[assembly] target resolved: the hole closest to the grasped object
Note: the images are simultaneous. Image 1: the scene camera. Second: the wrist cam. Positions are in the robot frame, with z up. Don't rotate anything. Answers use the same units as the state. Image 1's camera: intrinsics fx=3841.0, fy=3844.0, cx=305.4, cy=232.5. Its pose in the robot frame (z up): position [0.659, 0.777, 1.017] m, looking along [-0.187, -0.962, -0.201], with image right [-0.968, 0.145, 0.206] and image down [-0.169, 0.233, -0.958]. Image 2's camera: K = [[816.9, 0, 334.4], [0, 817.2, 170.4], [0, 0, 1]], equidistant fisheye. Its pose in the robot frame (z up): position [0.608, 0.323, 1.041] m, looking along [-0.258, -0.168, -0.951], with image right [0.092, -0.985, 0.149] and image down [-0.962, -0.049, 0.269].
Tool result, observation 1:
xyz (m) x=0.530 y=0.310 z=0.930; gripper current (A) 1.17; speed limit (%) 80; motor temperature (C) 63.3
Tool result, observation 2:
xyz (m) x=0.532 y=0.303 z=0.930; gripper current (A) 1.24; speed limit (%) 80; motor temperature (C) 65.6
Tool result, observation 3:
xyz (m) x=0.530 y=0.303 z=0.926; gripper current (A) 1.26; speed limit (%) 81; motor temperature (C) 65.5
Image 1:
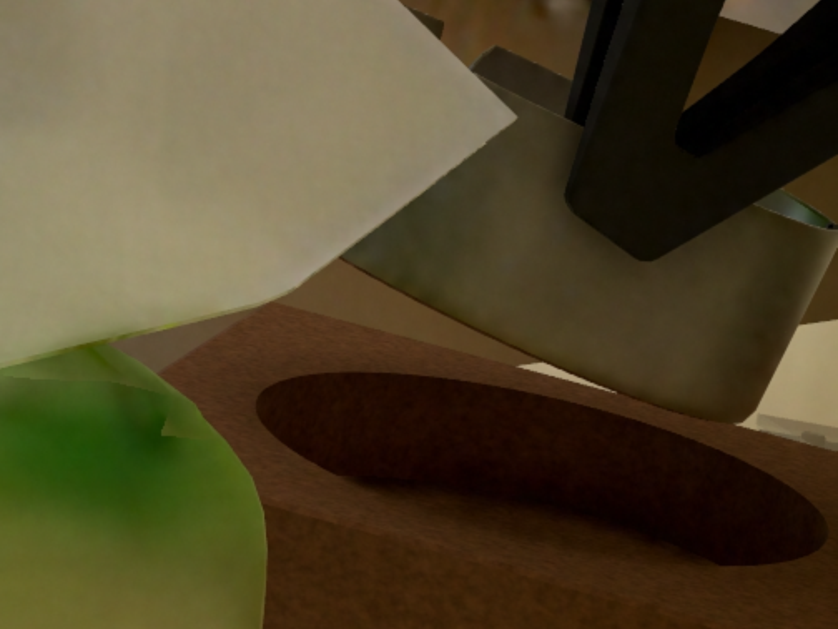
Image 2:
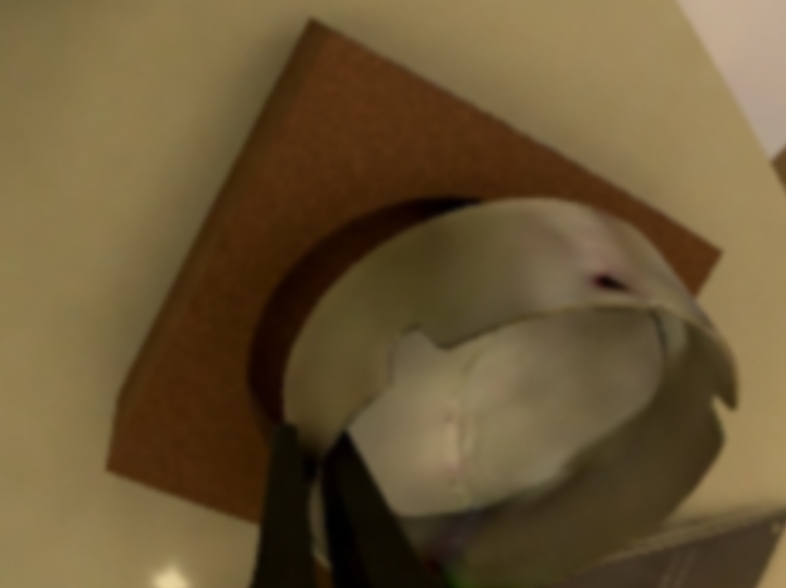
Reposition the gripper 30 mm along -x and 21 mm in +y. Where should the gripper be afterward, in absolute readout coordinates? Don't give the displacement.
x=0.500 y=0.324 z=0.926

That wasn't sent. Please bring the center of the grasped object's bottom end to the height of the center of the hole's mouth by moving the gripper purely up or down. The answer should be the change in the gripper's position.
x=0.000 y=0.000 z=-0.021

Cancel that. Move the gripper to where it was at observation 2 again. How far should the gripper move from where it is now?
x=0.002 y=0.000 z=0.004

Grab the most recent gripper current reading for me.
1.26 A
